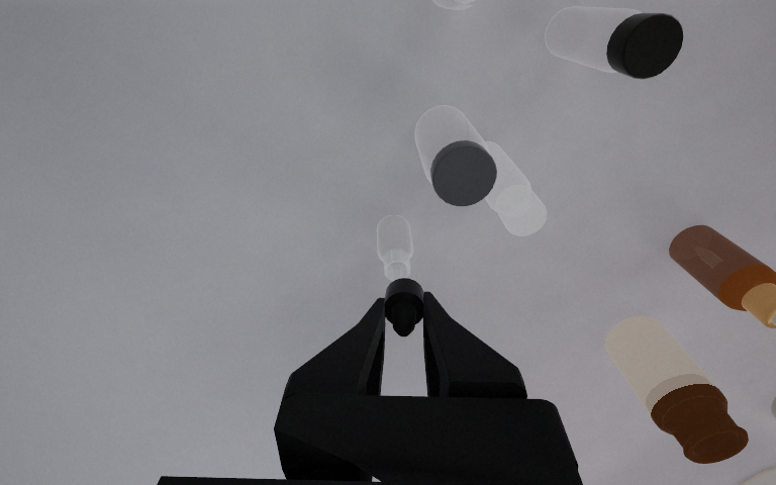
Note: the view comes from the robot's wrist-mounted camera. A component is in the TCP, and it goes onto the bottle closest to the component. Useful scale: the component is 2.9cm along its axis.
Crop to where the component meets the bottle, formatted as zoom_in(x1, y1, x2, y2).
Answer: zoom_in(360, 230, 490, 360)
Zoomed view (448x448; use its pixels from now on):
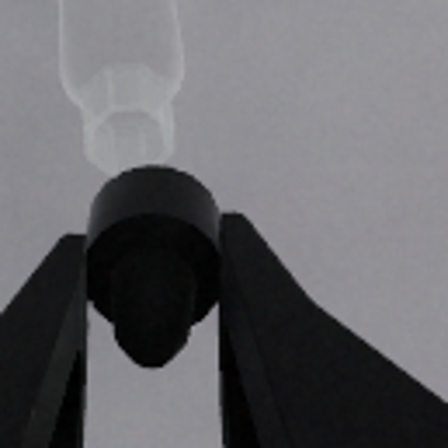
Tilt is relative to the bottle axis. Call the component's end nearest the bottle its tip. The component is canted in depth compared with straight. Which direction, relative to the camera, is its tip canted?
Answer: Away from the camera
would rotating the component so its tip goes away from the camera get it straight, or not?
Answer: no
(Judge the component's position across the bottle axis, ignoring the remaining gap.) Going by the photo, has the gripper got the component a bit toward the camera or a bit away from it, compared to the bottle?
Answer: A bit away from the camera, 2.6 mm.
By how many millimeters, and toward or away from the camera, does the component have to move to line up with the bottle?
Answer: 2.6 mm toward the camera.
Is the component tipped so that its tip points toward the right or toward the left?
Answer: Its tip points toward the right.
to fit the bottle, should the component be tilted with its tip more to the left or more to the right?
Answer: left
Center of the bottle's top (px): [130, 140]
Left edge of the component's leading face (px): [87, 228]
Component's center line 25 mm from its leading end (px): [154, 329]
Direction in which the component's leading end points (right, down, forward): [0.04, -0.39, 0.92]
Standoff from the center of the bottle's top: 16.3 mm
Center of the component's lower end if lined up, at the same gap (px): [136, 210]
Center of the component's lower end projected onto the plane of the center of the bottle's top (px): [146, 153]
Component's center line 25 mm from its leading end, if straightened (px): [168, 354]
